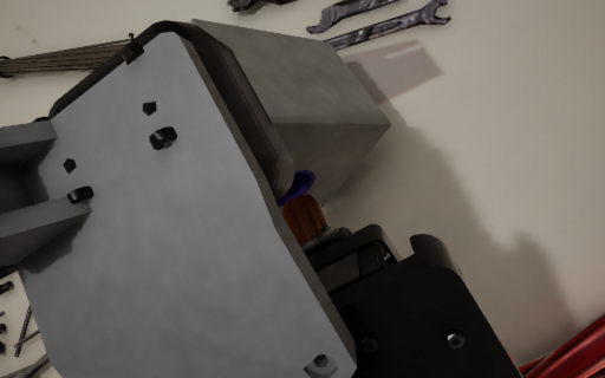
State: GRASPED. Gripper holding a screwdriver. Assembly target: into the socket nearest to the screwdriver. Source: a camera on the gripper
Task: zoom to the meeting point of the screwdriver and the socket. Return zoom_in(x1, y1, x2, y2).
zoom_in(220, 140, 340, 260)
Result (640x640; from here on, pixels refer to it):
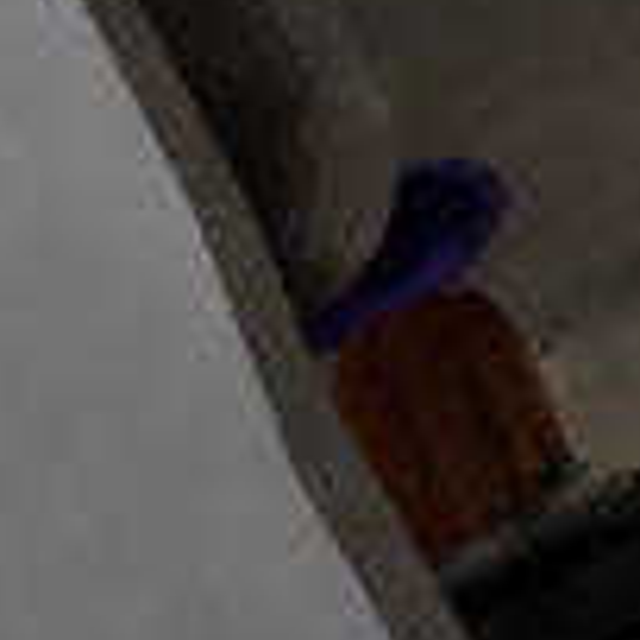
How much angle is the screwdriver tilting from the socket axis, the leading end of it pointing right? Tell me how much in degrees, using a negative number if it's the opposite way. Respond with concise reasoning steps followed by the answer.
Leading end at x=415, y=337
10 mm back along its center line: x=459, y=440
If it were straight, that would be at x=472, y=433
The difference has a component of 14.6 px left
At about 12.19 px/mm, that's 14.6 / 12.19 = 1.2 mm
Its rear end leans asin(1.2 / 10) = 7° that way, so its leading end points right
So: 7
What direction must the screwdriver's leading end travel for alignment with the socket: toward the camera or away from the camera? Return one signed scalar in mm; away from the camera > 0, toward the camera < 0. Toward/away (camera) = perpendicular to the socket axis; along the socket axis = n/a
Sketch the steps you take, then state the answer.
Leading end at x=415, y=337, socket at x=362, y=264
Gap along the axis ≈ 6.2 mm
Pushed straight in, it lands at x=382, y=279
Its miss has a component of 22.3 px away from the camera
Scale that way ≈ 5.15 px/mm
Offset = 22.3 / 5.15 = 4.3 mm
So: -4.3
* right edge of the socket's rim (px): x=484, y=192
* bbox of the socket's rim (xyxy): [235, 174, 486, 350]
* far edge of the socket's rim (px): x=392, y=315
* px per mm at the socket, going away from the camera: 5.2
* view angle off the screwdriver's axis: 67°
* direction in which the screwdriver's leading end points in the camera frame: [-0.36, -0.83, 0.42]
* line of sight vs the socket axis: 64°
